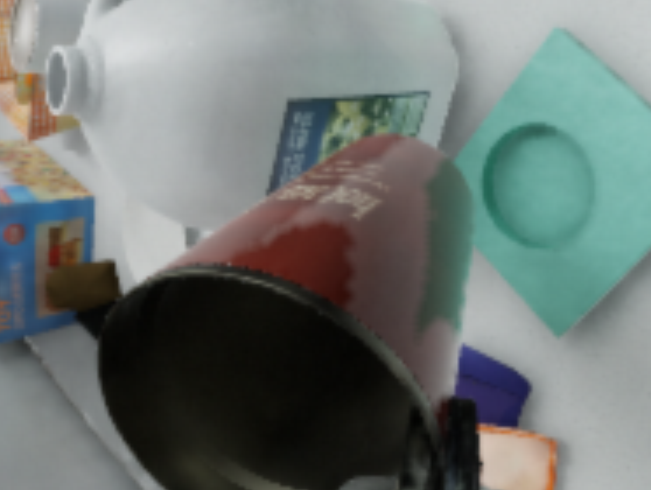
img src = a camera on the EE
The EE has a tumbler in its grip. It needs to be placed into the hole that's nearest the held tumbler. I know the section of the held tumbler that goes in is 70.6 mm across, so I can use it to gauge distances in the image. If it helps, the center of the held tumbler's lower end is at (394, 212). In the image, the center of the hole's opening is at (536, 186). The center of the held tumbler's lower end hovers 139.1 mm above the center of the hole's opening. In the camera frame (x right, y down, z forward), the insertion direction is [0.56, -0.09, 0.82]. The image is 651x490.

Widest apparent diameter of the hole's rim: 126 px
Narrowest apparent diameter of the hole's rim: 113 px
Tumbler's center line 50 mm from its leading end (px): (360, 266)
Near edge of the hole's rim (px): (594, 174)
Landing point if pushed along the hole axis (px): (536, 184)
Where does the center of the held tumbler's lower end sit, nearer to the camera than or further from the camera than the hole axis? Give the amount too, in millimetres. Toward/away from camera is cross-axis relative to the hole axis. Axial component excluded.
Hard to tell from this view: somewhere between 8 mm nearer and 2 mm further. A closer look or another angle would help.
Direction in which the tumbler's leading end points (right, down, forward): [0.18, -0.34, 0.92]
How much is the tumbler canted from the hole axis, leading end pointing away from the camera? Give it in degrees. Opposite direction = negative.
20
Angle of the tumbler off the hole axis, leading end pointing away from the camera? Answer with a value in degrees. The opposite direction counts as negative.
20
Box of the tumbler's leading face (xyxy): [317, 132, 476, 284]
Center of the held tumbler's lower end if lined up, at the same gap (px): (393, 215)
